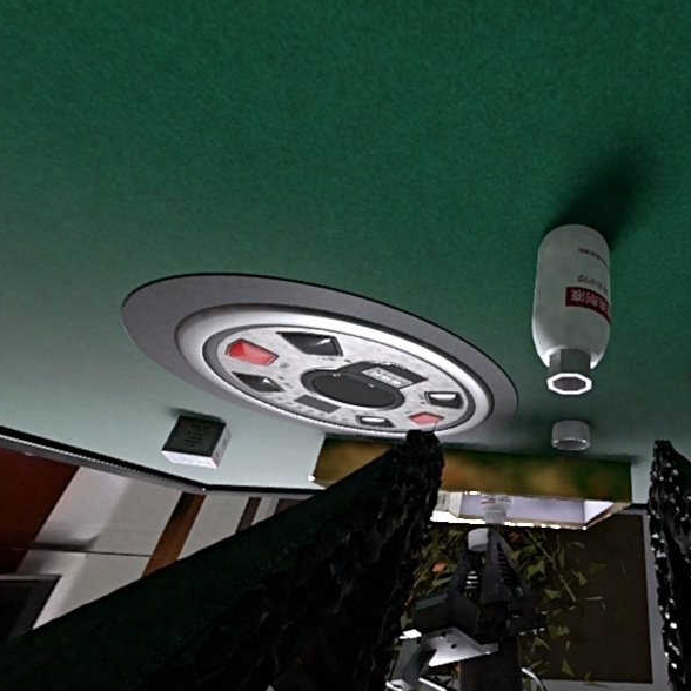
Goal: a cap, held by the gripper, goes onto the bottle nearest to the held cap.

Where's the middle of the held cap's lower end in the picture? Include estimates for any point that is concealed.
[482, 532]
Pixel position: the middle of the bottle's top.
[494, 524]
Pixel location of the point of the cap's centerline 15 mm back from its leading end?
[482, 547]
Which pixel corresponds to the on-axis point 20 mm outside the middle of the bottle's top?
[492, 544]
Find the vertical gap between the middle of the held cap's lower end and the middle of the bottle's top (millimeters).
9 mm
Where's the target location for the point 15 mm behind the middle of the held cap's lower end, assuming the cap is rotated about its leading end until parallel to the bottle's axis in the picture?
[480, 547]
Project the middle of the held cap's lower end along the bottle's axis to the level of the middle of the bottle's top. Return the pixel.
[483, 524]
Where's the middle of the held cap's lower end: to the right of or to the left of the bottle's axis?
Left
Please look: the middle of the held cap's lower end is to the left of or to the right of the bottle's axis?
Left
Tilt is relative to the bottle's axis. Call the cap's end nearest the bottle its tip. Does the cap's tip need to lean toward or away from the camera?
It needs to lean toward the camera.
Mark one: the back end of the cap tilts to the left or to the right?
right
